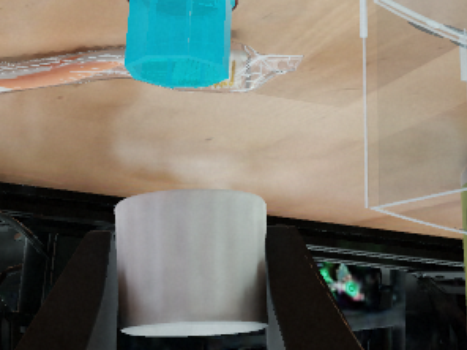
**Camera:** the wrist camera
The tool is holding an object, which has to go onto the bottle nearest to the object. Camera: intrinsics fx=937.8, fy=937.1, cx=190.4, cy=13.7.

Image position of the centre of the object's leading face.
(190, 204)
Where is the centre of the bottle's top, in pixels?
(176, 72)
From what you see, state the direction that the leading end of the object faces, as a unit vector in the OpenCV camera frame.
[-0.04, -0.92, 0.39]
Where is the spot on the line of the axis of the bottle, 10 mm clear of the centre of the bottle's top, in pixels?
(173, 129)
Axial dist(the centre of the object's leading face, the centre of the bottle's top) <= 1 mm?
no
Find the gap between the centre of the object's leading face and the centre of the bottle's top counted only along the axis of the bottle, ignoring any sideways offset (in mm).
24
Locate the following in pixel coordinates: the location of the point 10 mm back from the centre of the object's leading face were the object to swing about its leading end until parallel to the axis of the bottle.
(186, 271)
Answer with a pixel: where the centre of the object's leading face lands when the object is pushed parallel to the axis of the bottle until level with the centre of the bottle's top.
(198, 59)
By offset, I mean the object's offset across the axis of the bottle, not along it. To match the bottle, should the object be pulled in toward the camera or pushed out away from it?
Pushed out
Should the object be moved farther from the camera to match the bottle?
Yes
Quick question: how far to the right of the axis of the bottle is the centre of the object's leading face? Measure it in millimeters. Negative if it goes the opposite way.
+3
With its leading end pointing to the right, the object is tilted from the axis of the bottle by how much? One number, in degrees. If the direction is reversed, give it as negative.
-5
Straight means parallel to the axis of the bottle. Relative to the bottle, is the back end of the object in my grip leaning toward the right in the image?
Yes
